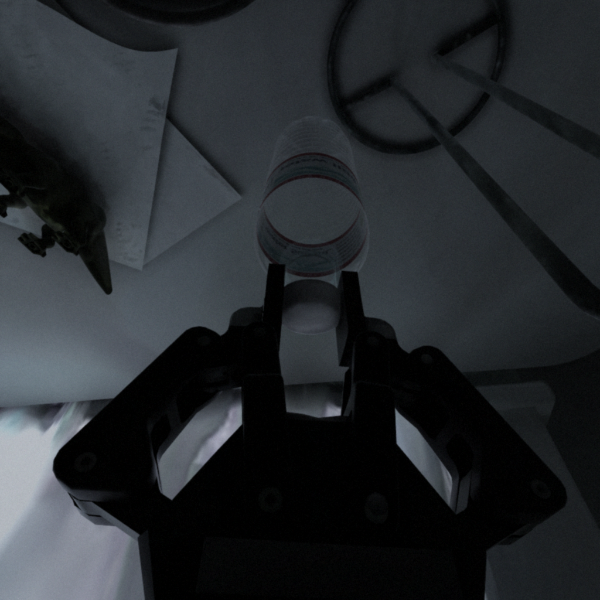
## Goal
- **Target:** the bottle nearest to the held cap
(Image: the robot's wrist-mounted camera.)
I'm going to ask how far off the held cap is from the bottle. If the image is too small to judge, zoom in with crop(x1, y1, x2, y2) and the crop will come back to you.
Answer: crop(240, 210, 380, 350)
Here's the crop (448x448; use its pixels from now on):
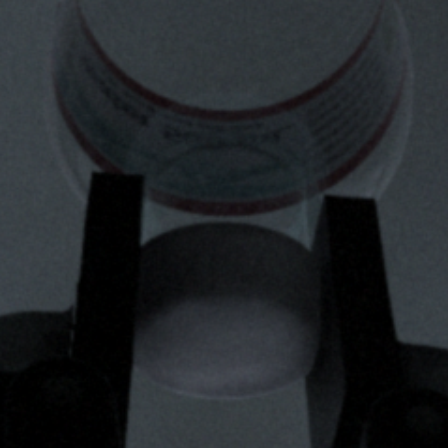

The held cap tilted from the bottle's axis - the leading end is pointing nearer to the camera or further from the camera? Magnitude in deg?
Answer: 16.7 degrees nearer

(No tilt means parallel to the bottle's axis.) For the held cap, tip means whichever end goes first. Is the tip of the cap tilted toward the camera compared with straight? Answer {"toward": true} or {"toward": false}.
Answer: {"toward": true}
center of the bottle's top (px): (225, 217)
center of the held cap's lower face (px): (224, 283)
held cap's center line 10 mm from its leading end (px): (222, 344)
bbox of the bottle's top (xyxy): [130, 136, 320, 290]
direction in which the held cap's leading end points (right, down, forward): [0.04, -0.82, 0.57]
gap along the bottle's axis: 16 mm
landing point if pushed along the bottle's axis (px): (224, 218)
